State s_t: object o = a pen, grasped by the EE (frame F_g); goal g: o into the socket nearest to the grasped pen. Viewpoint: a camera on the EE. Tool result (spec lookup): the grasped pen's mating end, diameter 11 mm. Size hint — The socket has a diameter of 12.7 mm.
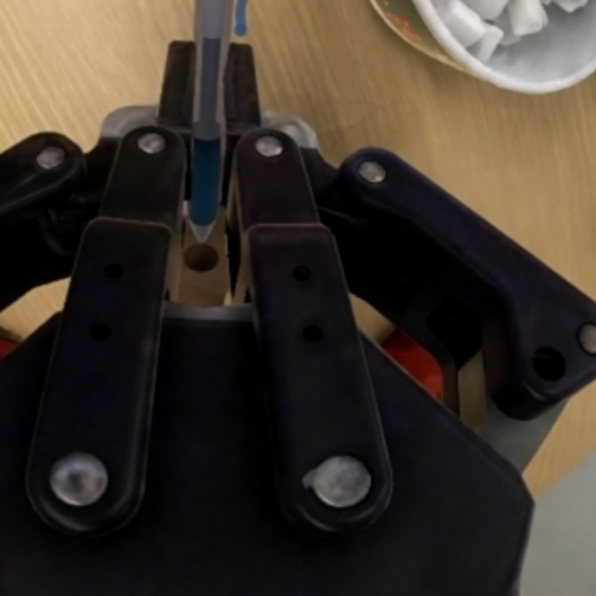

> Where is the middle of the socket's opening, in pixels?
[201, 257]
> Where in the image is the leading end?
[201, 241]
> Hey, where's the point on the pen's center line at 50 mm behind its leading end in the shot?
[206, 136]
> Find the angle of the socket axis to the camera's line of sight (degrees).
35.5°
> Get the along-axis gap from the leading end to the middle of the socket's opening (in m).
0.0010 m
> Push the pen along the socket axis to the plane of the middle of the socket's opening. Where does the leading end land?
[201, 242]
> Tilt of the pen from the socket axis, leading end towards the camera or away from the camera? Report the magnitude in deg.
away, 0.1°
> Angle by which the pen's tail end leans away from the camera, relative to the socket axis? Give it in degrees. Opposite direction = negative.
-0.1
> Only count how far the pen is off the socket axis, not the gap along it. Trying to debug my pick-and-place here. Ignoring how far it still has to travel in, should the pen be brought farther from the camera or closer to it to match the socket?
Closer
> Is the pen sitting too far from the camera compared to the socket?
Yes
